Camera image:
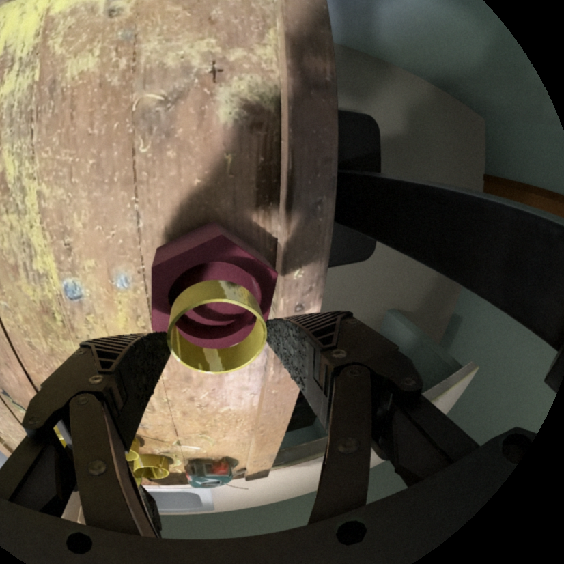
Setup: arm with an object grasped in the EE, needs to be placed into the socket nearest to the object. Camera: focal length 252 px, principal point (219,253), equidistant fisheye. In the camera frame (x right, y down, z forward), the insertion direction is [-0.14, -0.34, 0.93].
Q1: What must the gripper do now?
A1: Tilt the object's back end 5° to the right, pivoting on its leading end. Move the object 2 mm nearer to the camera. Then guide it straight in.

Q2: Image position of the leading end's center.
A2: (215,318)

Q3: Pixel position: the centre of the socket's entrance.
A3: (213,303)

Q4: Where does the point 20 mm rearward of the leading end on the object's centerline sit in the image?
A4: (217,340)

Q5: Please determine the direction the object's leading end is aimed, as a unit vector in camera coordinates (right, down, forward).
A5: [-0.06, -0.37, 0.93]

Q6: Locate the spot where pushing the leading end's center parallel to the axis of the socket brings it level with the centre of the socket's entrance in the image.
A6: (213,307)
